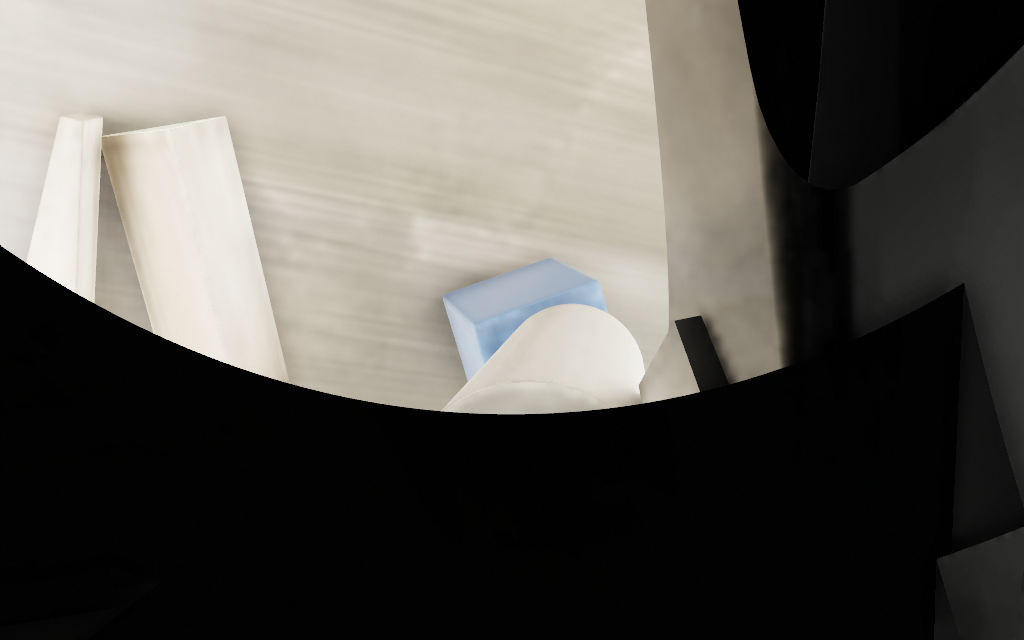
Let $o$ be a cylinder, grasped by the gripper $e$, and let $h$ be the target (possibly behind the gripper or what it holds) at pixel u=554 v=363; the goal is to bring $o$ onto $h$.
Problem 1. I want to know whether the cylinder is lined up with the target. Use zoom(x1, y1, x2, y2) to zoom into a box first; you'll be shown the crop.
zoom(410, 170, 780, 540)
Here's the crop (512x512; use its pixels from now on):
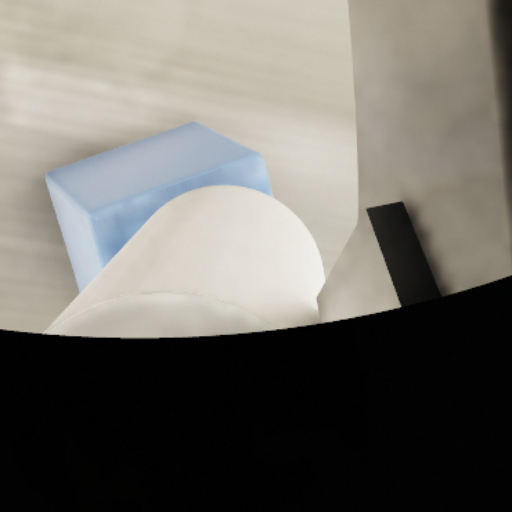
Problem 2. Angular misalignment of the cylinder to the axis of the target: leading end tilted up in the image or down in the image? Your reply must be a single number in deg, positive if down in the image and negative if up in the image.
+8
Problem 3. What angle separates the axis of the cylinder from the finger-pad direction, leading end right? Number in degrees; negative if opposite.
0
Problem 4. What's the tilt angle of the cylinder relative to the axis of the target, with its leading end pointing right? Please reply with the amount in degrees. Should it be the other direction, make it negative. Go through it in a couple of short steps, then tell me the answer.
Leading end at [224, 283]
30 mm back along its center line: [212, 324]
If it were straight, that would be at [311, 352]
The difference has a component of 91.3 px left
At about 7.49 px/mm, that's 91.3 / 7.49 = 12.2 mm
Its back end leans asin(12.2 / 30) = 24° that way, so its leading end points right
So: +24
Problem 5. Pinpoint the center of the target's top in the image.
[200, 267]
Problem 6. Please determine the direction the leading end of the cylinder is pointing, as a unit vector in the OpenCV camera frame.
[0.12, -0.11, 0.99]
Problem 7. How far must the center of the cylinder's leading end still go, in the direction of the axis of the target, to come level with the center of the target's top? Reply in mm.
9.9 mm
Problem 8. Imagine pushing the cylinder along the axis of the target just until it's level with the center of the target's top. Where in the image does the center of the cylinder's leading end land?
[201, 264]
